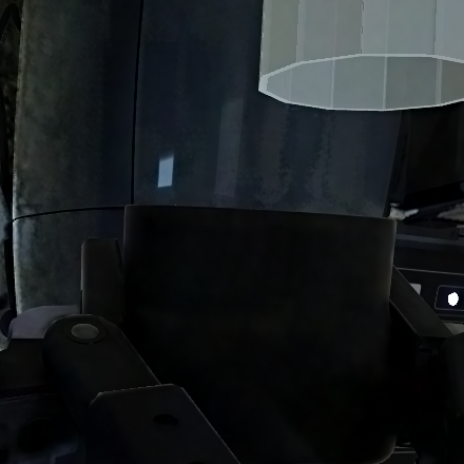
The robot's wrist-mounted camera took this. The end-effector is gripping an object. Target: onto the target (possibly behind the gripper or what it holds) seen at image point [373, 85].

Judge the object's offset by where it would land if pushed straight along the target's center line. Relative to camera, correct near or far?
Far
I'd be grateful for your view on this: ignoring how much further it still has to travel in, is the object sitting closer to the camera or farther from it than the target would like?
closer
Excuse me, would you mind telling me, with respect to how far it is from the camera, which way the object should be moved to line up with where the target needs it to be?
Farther from the camera
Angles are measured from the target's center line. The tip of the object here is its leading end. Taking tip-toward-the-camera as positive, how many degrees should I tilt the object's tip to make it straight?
-5 degrees
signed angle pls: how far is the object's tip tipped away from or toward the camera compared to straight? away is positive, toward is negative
-5°
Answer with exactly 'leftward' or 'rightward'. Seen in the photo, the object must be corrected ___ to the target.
rightward
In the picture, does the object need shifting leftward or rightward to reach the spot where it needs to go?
It needs shifting rightward.
